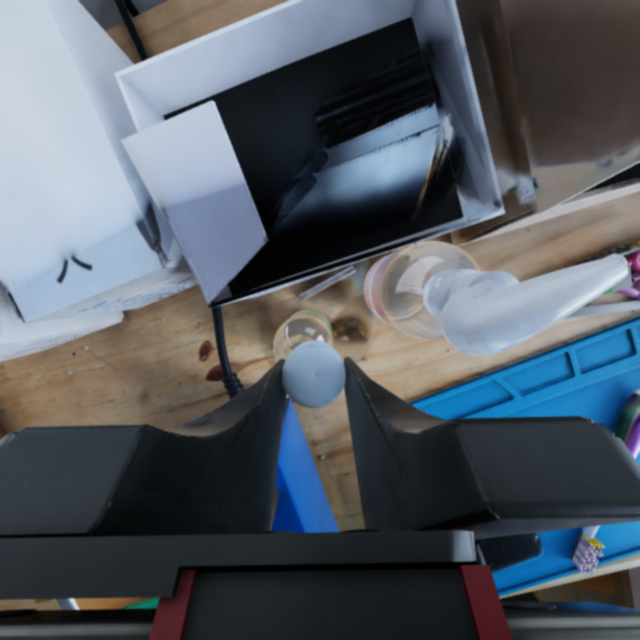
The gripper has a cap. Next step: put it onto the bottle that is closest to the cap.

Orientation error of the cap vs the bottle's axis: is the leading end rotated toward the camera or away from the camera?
away

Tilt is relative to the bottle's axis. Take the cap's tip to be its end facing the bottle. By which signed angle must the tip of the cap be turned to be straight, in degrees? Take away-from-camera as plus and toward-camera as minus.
-7°

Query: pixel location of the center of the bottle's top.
(296, 362)

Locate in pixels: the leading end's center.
(314, 367)

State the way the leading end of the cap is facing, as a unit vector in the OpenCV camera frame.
[0.00, -0.02, 1.00]

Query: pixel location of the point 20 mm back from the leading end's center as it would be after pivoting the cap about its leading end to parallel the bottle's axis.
(312, 380)

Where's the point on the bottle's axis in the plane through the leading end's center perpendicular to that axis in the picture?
(295, 366)

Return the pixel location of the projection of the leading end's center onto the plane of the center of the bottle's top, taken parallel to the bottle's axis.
(315, 364)
